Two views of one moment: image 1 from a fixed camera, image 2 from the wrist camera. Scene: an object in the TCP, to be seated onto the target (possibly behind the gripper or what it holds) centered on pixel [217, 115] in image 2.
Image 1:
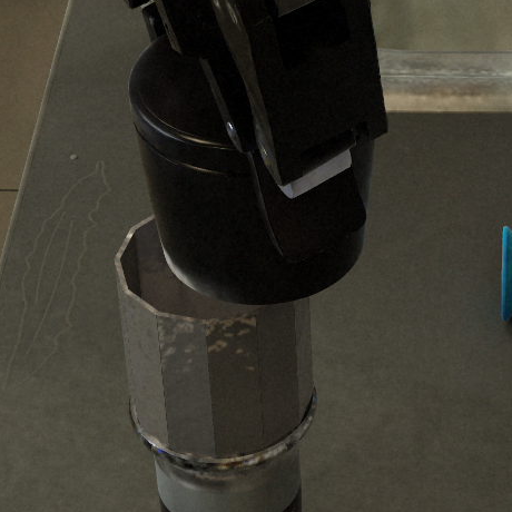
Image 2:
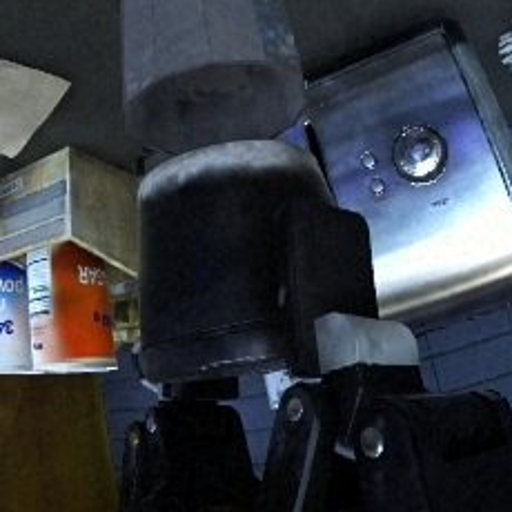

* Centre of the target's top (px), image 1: (210, 257)
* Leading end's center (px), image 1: (263, 242)
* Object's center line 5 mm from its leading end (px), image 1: (262, 227)
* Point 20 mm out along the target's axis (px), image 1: (205, 197)
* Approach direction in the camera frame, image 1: [0.04, 0.76, 0.65]
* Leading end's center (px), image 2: (228, 181)
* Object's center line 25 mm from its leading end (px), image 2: (244, 267)
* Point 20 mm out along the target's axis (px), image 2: (229, 186)
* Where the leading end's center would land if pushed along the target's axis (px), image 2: (222, 143)
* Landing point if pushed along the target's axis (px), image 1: (265, 278)

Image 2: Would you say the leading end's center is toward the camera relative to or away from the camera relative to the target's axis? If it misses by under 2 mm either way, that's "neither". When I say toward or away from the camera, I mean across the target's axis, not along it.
Away

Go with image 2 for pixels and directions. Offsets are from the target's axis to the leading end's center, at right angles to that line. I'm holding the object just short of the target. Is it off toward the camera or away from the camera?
It's off away from the camera.

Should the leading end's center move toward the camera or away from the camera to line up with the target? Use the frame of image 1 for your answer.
Away
